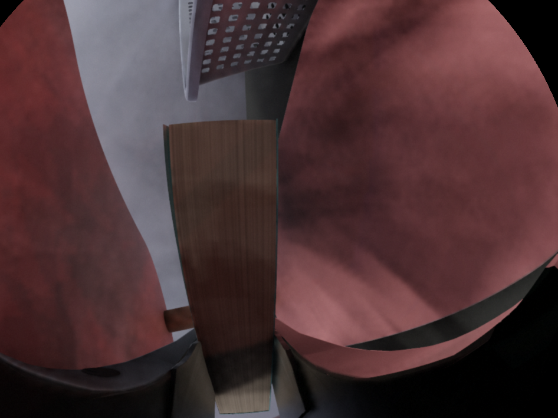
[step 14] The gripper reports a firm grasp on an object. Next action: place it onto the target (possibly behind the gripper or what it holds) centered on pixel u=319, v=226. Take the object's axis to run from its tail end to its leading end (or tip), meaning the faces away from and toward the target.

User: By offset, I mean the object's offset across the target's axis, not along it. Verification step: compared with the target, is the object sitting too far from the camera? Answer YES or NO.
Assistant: YES
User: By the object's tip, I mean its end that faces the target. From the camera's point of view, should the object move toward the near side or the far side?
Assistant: Toward the near side.
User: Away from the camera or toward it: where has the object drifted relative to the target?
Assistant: Away from it
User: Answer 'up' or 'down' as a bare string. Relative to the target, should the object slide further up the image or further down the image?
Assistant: down
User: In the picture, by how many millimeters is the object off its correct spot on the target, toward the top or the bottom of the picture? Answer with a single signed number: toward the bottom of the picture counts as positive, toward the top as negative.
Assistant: -7.9 mm
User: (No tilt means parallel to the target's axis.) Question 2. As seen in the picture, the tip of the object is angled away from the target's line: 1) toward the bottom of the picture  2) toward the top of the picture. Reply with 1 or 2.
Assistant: 1
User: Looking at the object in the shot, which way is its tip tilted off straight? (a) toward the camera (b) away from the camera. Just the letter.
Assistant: a
